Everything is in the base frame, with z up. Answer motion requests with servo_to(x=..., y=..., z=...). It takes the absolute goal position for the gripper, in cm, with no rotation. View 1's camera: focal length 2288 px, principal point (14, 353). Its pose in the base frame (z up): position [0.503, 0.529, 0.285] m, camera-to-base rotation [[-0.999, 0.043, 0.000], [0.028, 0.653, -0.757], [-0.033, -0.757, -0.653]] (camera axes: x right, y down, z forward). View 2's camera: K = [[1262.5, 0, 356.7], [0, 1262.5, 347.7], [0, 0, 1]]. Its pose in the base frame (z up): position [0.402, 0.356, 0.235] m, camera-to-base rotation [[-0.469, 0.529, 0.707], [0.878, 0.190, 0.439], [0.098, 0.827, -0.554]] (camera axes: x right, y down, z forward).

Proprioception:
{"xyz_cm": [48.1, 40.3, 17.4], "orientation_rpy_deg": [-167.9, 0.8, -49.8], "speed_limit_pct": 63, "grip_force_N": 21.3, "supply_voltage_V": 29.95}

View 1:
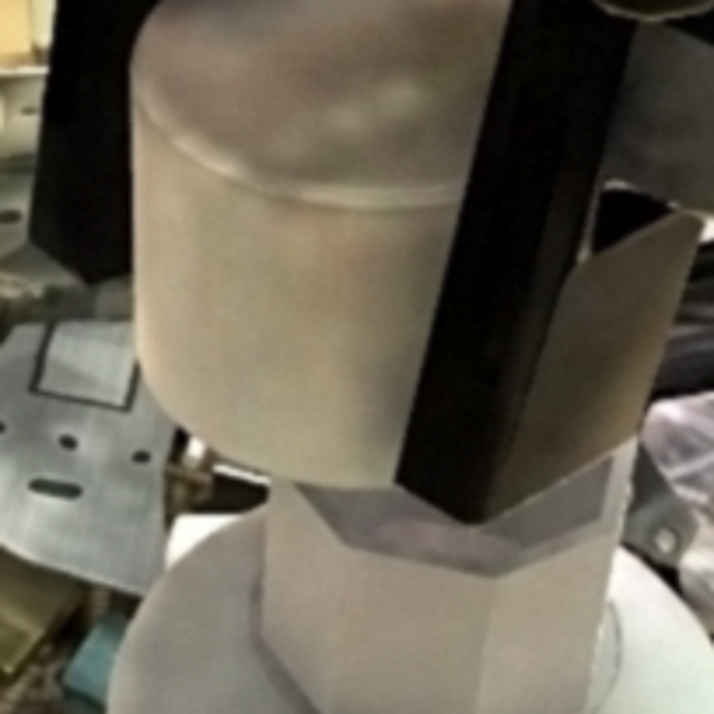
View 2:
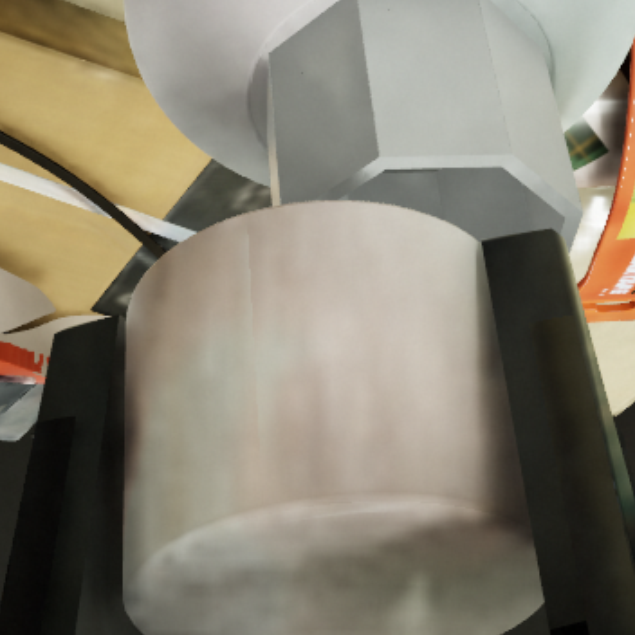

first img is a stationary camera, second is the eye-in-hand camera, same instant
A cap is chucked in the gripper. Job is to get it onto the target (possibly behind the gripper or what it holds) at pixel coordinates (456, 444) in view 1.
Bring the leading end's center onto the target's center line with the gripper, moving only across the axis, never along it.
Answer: servo_to(x=47.4, y=41.0, z=17.4)

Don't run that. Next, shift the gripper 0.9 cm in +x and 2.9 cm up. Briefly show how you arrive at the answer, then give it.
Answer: Now at [48.1, 40.3, 17.4]
Move by [0.9, 0.0, 2.9]
x: 48.1 + 0.9 = 49.0
y: 40.3 + 0.0 = 40.3
z: 17.4 + 2.9 = 20.3
Final answer: servo_to(x=49.0, y=40.3, z=20.3)
